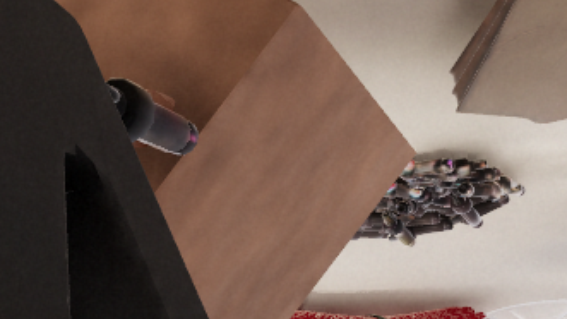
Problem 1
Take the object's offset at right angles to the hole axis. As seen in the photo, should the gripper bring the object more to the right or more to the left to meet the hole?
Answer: It should bring it more to the left.

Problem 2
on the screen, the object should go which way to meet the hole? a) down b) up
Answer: b

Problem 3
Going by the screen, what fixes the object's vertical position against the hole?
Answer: Bring it higher

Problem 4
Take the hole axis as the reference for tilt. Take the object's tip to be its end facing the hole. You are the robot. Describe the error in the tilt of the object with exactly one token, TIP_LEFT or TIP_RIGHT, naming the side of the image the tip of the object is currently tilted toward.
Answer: TIP_RIGHT

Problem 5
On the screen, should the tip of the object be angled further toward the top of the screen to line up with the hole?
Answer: No

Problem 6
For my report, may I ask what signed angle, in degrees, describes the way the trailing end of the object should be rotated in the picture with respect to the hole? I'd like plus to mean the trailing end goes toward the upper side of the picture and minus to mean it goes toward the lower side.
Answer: +4°

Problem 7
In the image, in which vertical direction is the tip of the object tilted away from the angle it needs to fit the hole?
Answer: Up
